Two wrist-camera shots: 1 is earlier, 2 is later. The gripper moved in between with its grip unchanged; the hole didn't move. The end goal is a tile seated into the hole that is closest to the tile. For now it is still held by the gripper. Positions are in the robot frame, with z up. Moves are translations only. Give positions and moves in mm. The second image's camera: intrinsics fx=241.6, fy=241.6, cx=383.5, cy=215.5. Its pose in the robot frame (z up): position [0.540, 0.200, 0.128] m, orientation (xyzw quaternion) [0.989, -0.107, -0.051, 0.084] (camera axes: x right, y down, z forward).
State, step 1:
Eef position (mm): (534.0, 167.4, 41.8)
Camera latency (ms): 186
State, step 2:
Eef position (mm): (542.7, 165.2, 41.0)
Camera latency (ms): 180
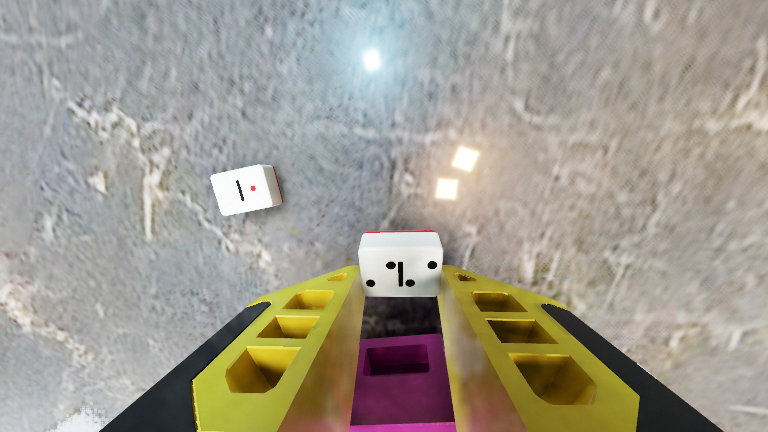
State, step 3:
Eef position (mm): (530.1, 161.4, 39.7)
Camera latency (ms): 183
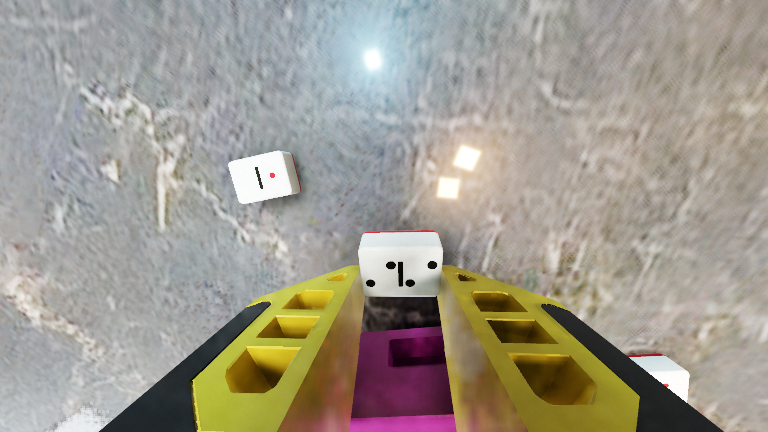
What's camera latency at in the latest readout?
183 ms
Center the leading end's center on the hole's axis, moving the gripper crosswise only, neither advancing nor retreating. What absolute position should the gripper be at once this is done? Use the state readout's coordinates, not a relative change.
(534.3, 161.1, 39.8)
